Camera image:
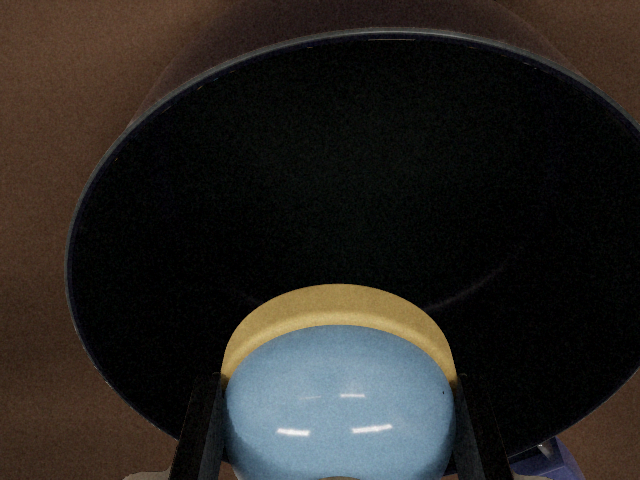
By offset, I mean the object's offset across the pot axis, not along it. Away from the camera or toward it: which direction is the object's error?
Away from the camera.
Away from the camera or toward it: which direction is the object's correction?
Toward the camera.
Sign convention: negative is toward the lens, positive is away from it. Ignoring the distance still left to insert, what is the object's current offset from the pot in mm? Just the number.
8.4
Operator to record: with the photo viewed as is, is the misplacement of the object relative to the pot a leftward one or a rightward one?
Leftward
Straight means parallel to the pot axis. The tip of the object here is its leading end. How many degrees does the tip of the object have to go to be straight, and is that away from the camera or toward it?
5°, toward the camera
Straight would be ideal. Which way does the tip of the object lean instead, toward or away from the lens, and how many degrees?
Away from the lens, 5°
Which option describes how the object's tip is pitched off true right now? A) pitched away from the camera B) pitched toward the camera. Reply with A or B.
A
